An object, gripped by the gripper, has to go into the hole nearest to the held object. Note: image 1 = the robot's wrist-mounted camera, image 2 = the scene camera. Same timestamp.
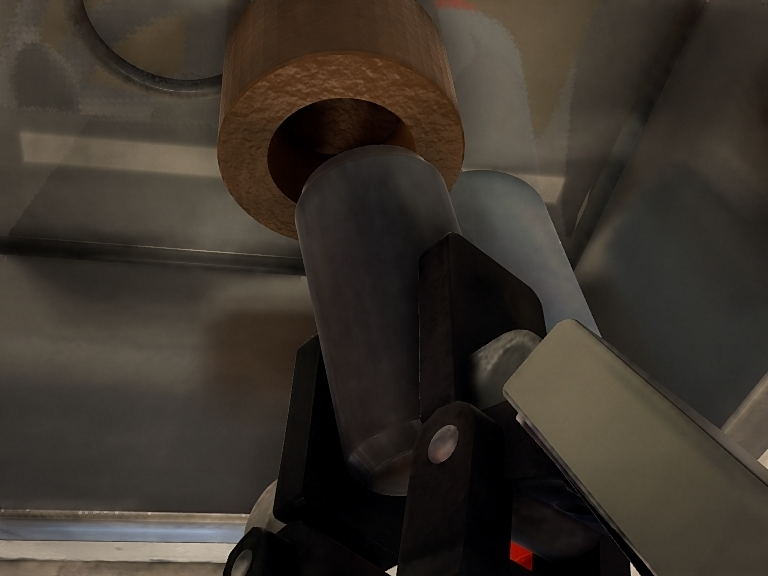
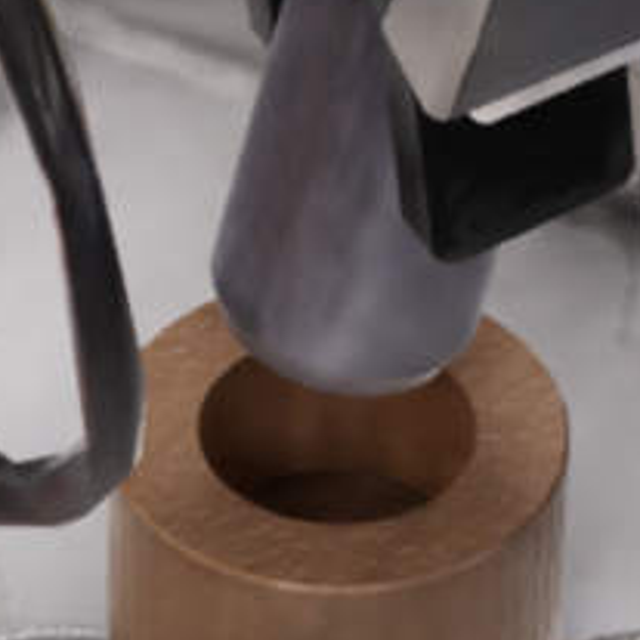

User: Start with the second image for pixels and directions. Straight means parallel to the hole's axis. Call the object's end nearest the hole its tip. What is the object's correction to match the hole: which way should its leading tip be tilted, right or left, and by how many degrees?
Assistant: Right, 12.6 degrees

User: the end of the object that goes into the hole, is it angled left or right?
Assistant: left

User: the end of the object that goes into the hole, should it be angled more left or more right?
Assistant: right

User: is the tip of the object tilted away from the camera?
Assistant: no

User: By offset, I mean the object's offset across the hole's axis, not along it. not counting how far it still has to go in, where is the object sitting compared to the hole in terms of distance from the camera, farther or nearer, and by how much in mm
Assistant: farther, 4.3 mm

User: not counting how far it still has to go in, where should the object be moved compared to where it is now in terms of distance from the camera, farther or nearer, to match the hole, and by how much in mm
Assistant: nearer, 4.3 mm

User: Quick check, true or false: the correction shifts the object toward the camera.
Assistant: True
